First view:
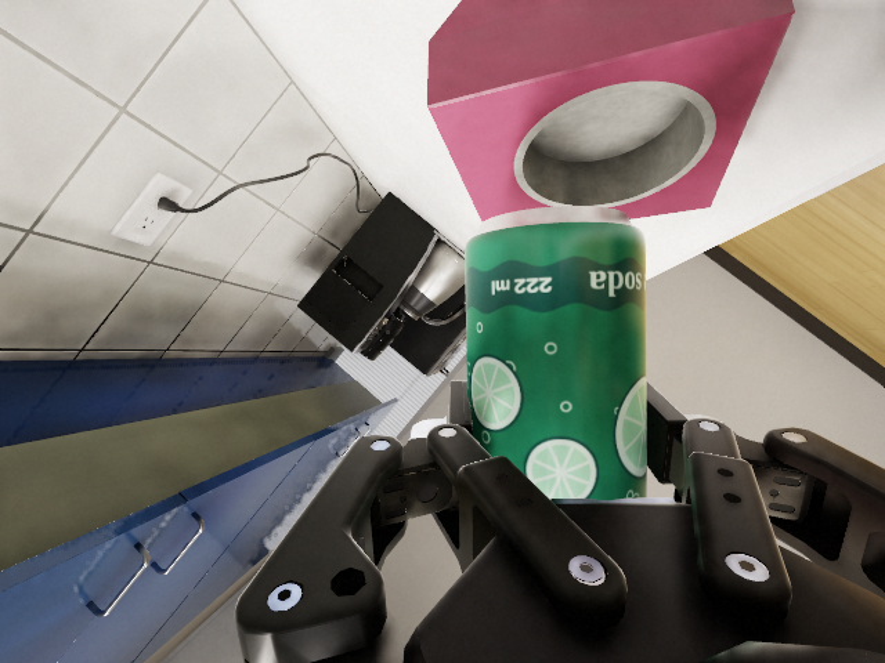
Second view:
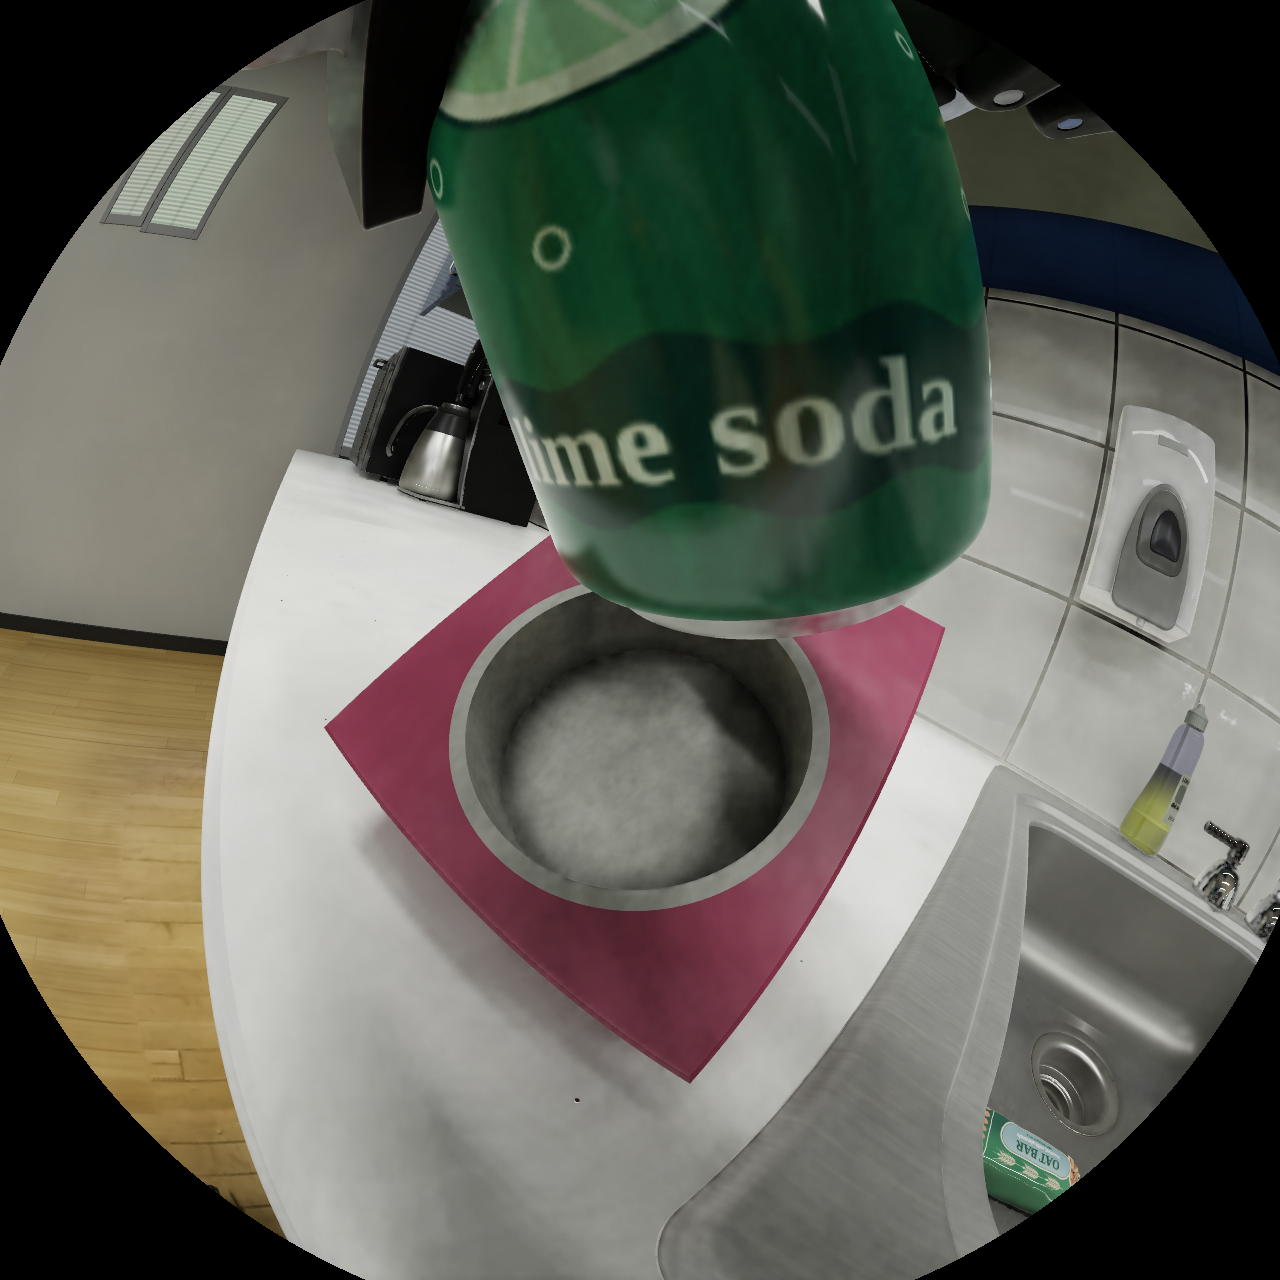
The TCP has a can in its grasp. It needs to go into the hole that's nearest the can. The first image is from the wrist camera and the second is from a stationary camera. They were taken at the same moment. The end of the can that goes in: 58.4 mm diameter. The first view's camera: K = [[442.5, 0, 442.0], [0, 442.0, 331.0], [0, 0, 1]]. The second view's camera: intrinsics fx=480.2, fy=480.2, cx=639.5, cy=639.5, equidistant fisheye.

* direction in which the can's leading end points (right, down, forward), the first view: [-0.02, -1.00, -0.03]

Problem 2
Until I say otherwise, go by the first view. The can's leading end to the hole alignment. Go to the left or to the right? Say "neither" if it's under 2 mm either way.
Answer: right
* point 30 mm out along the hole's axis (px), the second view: (619, 585)

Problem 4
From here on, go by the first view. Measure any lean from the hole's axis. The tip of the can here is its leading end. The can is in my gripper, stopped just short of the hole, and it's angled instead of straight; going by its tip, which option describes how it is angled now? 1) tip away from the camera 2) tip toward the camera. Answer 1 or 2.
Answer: 2
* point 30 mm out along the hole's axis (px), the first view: (616, 231)
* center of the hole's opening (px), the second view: (635, 710)

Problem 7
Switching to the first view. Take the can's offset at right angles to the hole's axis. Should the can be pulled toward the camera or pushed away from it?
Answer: pushed
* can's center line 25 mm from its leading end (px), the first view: (551, 296)
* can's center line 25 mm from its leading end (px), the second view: (744, 360)
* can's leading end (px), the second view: (775, 537)
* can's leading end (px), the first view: (550, 222)

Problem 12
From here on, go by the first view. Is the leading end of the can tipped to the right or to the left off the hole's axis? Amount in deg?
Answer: 5° right
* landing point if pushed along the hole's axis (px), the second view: (751, 659)
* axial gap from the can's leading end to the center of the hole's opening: 2.9 cm
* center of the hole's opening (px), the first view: (607, 158)
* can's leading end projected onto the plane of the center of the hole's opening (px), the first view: (545, 151)
